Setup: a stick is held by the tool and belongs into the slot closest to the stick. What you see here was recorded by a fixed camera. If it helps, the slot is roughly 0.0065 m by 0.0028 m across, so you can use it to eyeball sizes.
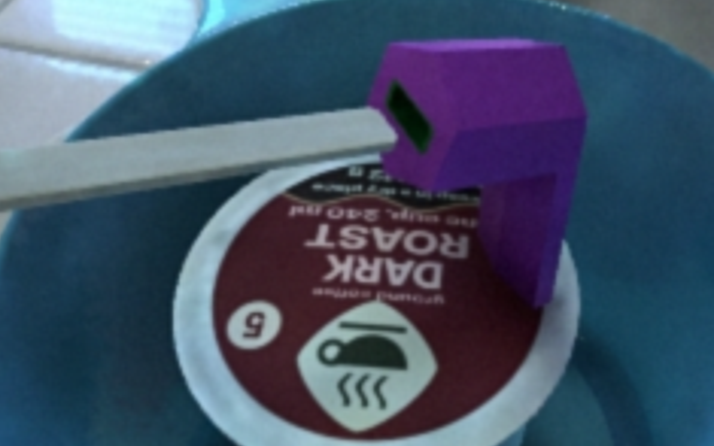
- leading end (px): x=386, y=128
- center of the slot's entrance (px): x=408, y=116
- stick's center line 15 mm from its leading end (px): x=220, y=149
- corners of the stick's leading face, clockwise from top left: x=375, y=105, x=401, y=141, x=397, y=152, x=371, y=116
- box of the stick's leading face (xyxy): [371, 105, 401, 152]
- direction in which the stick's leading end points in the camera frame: [0.77, -0.08, 0.63]
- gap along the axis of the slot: 4.9 mm
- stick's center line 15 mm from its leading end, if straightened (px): x=220, y=145
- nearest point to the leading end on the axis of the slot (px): x=363, y=120
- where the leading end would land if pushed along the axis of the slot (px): x=432, y=123
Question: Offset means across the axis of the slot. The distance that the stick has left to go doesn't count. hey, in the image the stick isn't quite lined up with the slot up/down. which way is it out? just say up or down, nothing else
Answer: down
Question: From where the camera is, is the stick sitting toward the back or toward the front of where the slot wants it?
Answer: front
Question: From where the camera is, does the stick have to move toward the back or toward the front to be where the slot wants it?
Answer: back
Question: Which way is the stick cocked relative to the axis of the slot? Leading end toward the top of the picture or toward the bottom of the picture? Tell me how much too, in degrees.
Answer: 1° up
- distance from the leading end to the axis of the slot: 3.8 mm
